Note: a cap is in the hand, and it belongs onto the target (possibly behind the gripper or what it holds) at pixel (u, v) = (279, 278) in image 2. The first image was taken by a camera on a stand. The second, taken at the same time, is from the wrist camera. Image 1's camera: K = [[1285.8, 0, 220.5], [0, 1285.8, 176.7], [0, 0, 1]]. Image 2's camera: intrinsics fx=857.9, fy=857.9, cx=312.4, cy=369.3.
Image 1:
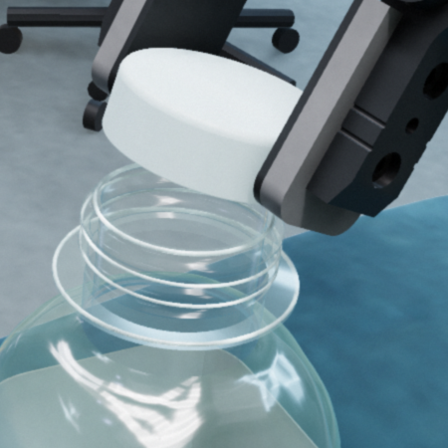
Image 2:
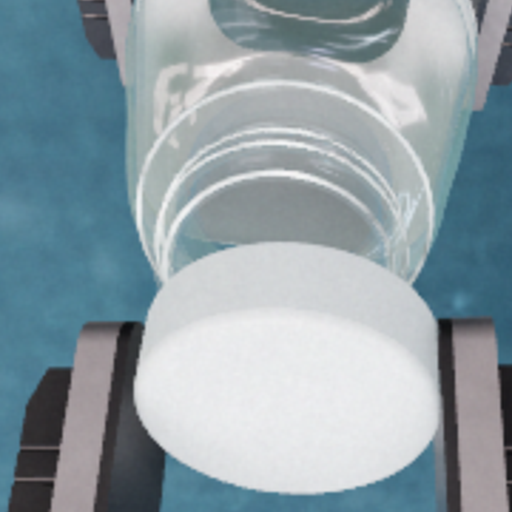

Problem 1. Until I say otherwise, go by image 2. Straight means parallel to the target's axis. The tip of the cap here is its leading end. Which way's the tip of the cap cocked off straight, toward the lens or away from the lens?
Toward
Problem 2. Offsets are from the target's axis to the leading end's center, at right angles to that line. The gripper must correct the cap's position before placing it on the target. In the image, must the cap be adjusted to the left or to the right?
To the left
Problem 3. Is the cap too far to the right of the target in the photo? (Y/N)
Y
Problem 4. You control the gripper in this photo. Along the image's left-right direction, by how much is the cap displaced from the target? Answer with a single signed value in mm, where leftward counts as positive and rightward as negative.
-2.6 mm
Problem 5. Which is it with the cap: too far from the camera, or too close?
Too far from the camera, 5.8 mm.
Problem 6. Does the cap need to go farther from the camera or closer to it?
Closer to the camera, by 5.8 mm.
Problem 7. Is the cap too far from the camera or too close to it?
Too far from the camera, by 5.8 mm.
